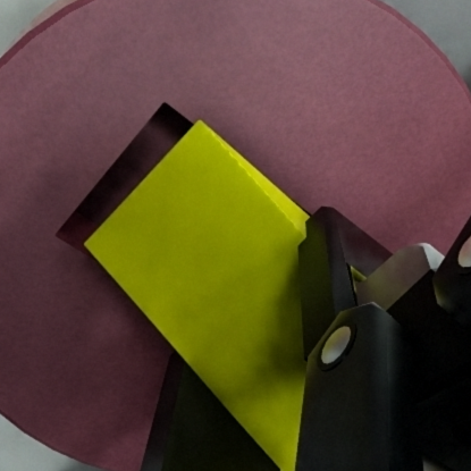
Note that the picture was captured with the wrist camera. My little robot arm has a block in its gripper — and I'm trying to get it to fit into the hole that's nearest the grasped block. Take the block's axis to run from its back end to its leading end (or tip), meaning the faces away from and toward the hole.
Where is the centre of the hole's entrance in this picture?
[243, 262]

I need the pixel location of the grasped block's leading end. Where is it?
[276, 294]

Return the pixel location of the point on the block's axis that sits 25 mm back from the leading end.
[274, 382]

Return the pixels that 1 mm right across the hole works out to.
5.3

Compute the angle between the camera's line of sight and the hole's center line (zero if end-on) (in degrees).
29 deg

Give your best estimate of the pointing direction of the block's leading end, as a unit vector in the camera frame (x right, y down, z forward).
[-0.06, -0.38, 0.92]

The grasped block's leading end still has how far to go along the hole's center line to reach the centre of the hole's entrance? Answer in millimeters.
13 mm

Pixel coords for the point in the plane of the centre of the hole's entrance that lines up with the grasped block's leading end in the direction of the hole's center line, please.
[262, 261]

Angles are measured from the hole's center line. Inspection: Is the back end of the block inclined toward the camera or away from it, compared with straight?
The back end is inclined 5° toward the camera.

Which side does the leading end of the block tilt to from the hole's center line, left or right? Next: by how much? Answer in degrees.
right, 12 deg

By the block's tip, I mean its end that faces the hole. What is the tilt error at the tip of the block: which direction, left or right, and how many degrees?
Right, 12°

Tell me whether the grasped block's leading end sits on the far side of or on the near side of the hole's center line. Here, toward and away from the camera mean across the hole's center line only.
far side

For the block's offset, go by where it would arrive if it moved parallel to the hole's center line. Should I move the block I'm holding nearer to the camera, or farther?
I should move it nearer.

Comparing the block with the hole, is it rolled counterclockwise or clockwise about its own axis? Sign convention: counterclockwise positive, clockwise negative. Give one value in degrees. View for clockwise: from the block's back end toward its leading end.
-2

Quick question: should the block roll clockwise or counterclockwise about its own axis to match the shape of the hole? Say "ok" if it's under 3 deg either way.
ok
